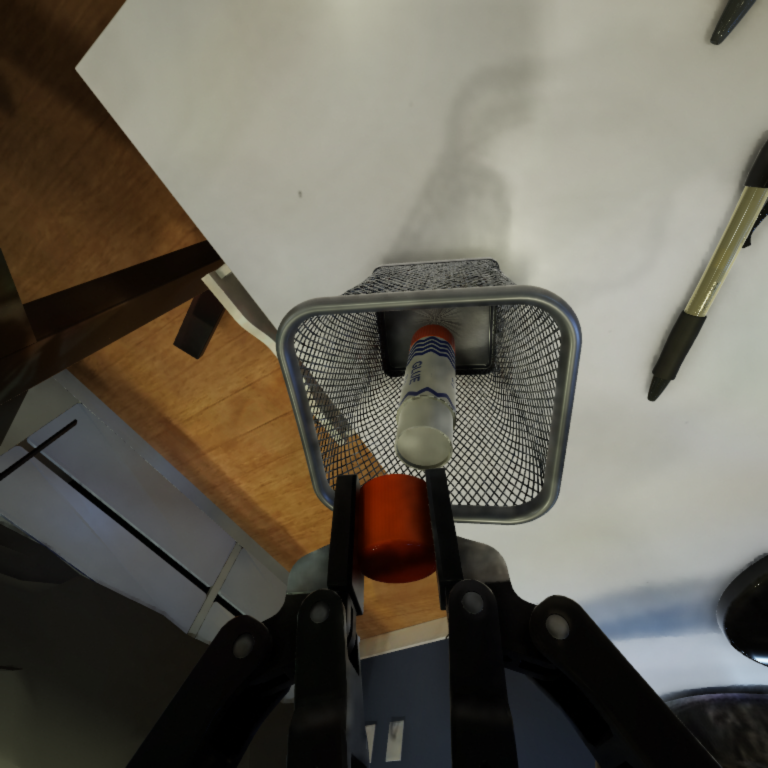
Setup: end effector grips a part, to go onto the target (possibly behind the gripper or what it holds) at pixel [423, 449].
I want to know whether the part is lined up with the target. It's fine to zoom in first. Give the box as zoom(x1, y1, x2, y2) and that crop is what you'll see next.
zoom(250, 360, 490, 600)
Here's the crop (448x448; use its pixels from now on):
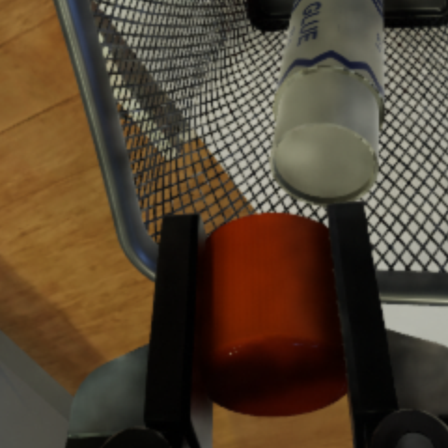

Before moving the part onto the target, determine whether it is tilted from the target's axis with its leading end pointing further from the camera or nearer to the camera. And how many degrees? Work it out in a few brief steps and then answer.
If it were straight, the part would be seen about 48° from end-on
It's seen about 56° from end-on
Its rear end leans 56 - 48 = 8° further from the camera, so its leading end points nearer to the camera
=> 8 degrees nearer

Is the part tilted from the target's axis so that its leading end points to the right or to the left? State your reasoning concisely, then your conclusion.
Leading end at (271, 255)
20 mm back along its center line: (276, 357)
If it were straight, that would be at (256, 346)
The difference has a component of 20.9 px to the right
At about 5.97 px/mm, that's 20.9 / 5.97 = 3.5 mm
Its rear end leans asin(3.5 / 20) = 10° that way, so its leading end points to the left
=> Left

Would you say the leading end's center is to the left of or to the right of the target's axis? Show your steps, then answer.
Leading end at (271, 255), target at (323, 166)
Gap along the axis ≈ 24.5 mm
Pushed straight on, it lands at (285, 171)
Its miss has a component of 37.3 px to the left
Scale that way ≈ 4.63 px/mm
Offset = 37.3 / 4.63 = 8.1 mm
=> Left

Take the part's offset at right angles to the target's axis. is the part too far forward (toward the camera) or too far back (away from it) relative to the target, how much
too far back, 2.9 mm

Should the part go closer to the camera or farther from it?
Closer
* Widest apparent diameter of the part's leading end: 142 px
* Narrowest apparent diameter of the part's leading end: 83 px
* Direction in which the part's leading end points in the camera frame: [-0.02, -0.64, 0.77]
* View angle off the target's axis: 40 degrees
